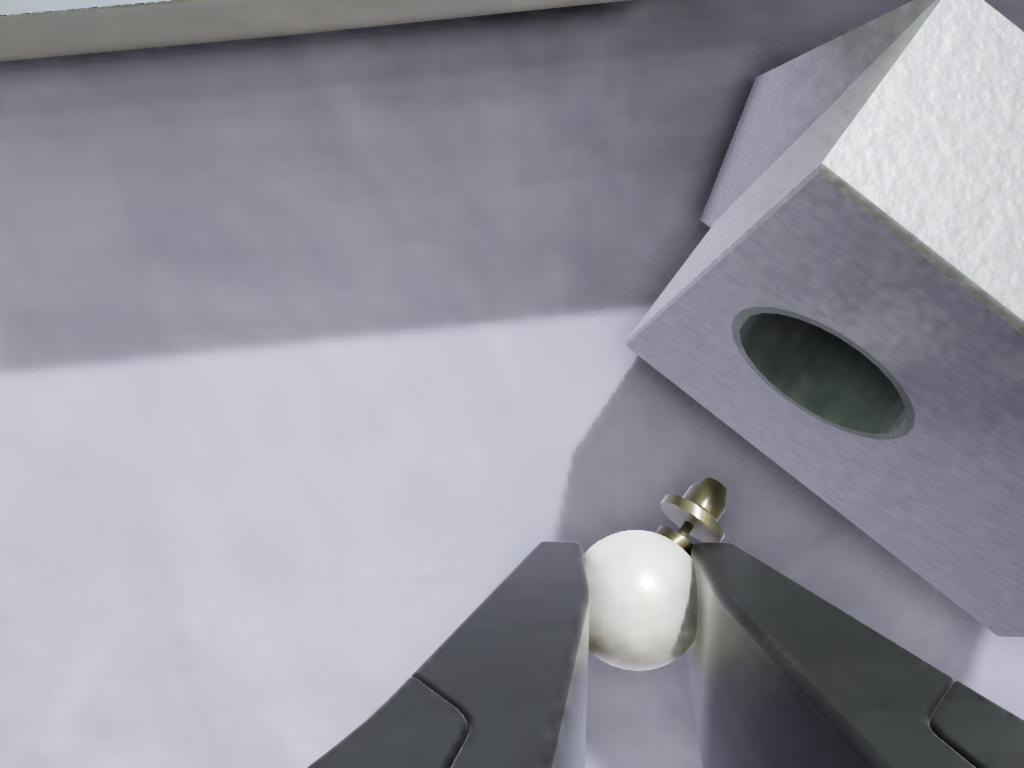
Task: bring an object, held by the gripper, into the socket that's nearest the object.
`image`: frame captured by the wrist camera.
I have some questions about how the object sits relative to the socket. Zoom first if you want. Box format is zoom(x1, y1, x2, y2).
zoom(410, 120, 1010, 720)
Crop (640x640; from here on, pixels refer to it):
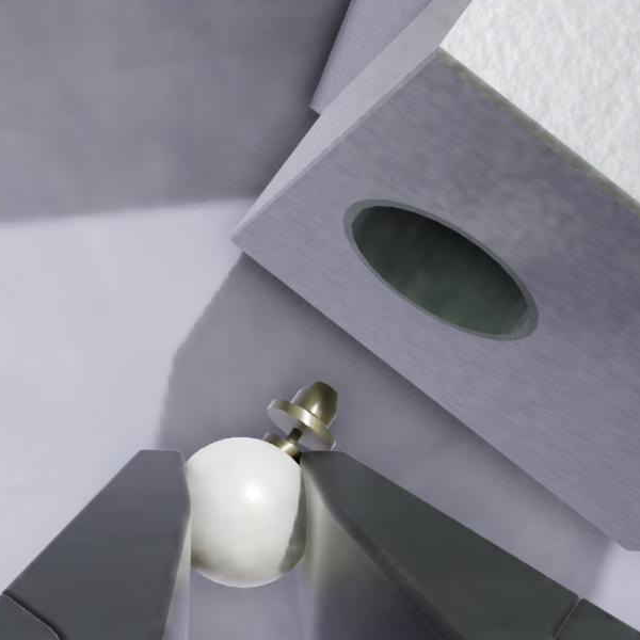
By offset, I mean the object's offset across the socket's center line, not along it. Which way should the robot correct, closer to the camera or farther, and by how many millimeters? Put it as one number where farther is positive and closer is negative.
-9.5 mm
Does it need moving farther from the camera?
No.
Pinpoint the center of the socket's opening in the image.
(436,272)
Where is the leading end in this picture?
(328,387)
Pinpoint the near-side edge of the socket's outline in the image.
(463,235)
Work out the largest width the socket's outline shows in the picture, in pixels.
201
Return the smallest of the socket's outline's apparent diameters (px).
83
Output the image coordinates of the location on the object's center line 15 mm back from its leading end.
(235,520)
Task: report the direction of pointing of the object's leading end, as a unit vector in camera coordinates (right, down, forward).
[0.60, -0.76, 0.27]
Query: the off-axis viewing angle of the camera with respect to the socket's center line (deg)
65.6
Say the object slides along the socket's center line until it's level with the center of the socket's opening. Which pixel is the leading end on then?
(393,294)
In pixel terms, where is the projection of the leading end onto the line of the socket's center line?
(367,373)
